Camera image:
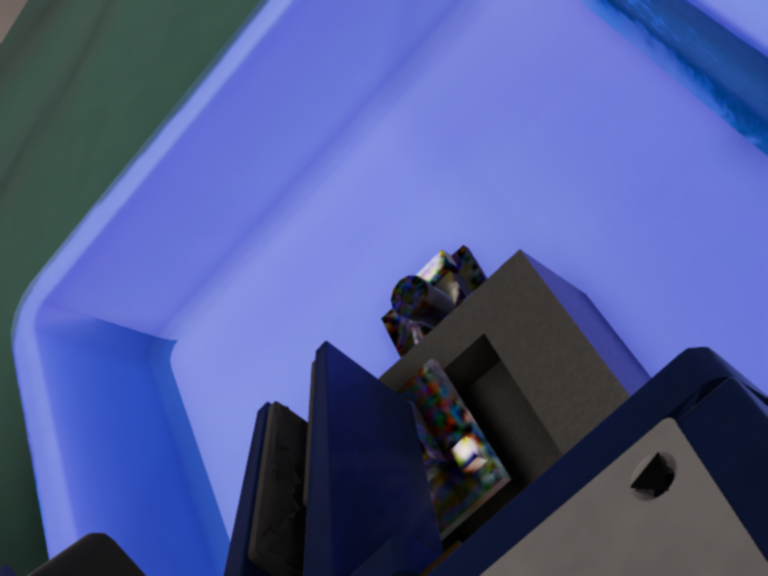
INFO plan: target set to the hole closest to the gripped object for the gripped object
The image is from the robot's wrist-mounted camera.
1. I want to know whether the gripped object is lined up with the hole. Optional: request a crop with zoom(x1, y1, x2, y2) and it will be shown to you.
zoom(220, 166, 630, 576)
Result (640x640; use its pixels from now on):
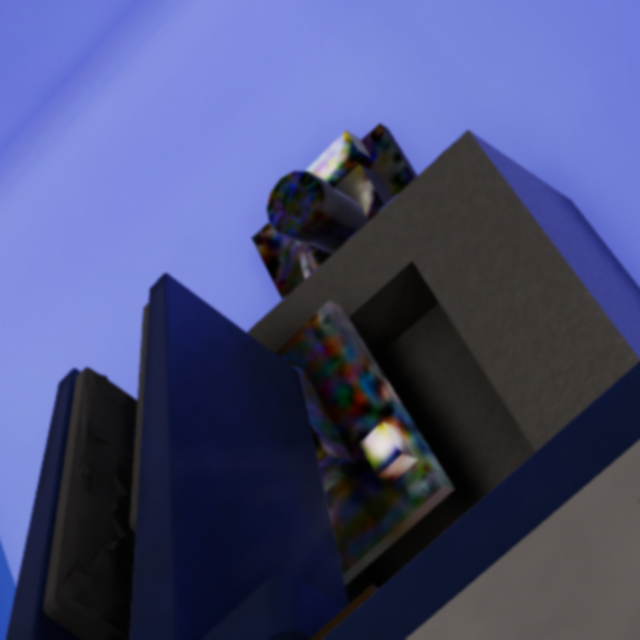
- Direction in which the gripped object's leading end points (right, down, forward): [0.63, 0.33, 0.70]
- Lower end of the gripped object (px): (310, 468)
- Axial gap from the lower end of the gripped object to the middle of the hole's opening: 1.4 mm
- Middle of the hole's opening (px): (377, 439)
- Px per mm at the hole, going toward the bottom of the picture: 6.6
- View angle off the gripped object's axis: 38.5°
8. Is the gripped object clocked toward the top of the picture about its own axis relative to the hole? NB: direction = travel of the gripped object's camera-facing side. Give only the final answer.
Yes
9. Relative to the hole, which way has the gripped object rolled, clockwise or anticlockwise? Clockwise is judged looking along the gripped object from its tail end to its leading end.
Anticlockwise
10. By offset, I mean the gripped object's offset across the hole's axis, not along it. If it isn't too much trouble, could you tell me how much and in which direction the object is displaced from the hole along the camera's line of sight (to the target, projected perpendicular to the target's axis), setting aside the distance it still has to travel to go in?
9.9 mm away from the camera
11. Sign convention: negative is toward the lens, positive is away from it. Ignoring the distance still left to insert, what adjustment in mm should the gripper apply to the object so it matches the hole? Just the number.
-9.9
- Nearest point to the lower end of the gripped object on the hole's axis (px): (372, 438)
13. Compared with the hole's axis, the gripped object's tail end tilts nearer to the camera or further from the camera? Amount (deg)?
2.0° further
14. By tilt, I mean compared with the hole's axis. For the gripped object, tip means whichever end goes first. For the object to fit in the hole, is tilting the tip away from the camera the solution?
Yes
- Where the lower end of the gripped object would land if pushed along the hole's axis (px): (315, 469)
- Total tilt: 2.4°
